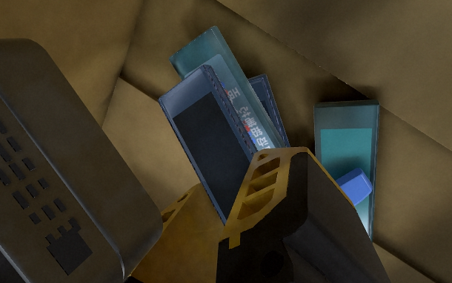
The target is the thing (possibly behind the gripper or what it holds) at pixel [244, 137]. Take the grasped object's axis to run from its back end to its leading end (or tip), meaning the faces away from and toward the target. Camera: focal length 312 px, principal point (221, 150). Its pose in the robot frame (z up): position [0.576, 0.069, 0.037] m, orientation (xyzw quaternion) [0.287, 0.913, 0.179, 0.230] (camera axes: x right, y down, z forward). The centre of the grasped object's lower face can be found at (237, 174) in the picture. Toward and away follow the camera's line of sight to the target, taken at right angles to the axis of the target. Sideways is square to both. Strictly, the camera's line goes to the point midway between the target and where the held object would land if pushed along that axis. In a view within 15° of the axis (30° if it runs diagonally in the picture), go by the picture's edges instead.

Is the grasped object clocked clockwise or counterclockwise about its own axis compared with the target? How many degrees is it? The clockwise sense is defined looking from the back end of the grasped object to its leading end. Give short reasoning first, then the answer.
Across its leading end, its midline runs from (187, 82) to (288, 269)
Matched to the target, that would run from (193, 78) to (281, 271)
So it's rolled about 4° counterclockwise
Final answer: counterclockwise, 4 deg

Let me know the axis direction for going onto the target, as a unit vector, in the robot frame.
[0.00, 0.00, -1.00]

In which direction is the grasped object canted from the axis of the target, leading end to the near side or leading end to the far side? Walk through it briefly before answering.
Leading end at (237, 174)
10 mm back along its center line: (228, 179)
If it were straight, that would be at (231, 186)
The difference has a component of 3.7 px to the near side
At about 1.78 px/mm, that's 3.7 / 1.78 = 2.1 mm
Its back end leans asin(2.1 / 10) = 12° that way, so its leading end points to the far side
Final answer: far side

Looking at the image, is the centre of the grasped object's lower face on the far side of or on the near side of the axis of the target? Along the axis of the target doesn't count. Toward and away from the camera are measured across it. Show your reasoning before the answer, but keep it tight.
Leading end at (237, 174), target at (244, 137)
Gap along the axis ≈ 28.7 mm
Pushed straight on, it lands at (251, 146)
Its miss has a component of 4.6 px to the far side
Scale that way ≈ 1.59 px/mm
Offset = 4.6 / 1.59 = 2.9 mm
Final answer: far side

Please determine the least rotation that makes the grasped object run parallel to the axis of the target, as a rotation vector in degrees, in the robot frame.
[-17, 5, 0]

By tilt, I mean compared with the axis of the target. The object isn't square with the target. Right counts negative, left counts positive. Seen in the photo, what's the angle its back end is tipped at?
13°

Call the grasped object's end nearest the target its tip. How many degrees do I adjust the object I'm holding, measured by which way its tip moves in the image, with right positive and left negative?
-13°

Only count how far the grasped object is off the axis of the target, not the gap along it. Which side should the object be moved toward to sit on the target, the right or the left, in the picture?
left

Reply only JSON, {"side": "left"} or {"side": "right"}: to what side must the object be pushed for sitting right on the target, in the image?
{"side": "left"}
